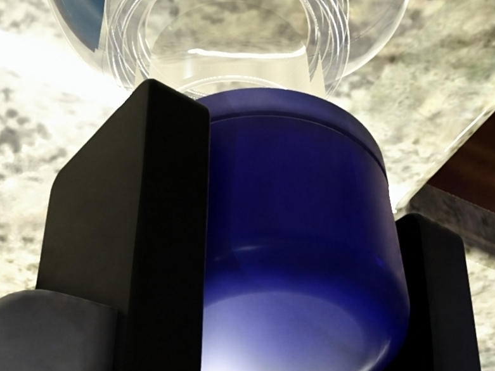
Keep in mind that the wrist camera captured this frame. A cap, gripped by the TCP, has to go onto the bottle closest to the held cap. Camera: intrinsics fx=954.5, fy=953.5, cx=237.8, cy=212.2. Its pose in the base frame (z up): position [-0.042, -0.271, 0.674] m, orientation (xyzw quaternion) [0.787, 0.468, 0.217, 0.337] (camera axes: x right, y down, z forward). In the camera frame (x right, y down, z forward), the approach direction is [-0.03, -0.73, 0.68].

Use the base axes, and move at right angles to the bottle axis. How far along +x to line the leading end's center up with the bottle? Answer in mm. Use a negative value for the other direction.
+1

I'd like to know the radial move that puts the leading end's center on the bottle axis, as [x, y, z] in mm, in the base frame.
[0.7, -3.3, 0.0]

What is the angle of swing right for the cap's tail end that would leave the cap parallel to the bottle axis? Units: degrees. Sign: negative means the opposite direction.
-1

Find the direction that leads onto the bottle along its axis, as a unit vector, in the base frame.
[0.00, 0.00, -1.00]

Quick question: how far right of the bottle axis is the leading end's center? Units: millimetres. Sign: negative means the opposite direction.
+3

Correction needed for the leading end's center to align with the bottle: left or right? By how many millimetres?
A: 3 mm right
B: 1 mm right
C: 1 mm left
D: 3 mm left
D

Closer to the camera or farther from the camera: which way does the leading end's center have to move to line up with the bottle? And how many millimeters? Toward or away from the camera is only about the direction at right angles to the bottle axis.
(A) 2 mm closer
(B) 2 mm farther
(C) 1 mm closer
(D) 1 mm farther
B

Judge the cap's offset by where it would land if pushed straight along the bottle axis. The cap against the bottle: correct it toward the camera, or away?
away

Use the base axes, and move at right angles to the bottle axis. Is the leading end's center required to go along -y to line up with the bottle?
yes

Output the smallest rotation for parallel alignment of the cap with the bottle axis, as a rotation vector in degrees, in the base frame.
[1, -1, 0]

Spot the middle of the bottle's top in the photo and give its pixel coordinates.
(231, 148)

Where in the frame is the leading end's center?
(254, 186)

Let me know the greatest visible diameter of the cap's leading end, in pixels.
262

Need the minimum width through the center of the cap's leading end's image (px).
182

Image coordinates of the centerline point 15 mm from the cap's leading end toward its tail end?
(261, 286)

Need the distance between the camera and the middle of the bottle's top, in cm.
12.0 cm

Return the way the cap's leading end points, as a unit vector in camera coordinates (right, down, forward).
[-0.04, -0.74, 0.68]

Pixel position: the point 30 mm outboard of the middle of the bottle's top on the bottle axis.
(237, 345)

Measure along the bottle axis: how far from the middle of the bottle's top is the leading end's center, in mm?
9 mm

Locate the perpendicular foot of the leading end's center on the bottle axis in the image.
(232, 199)

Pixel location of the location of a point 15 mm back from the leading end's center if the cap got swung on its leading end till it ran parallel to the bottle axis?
(259, 286)

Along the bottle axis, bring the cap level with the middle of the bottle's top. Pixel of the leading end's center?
(251, 135)
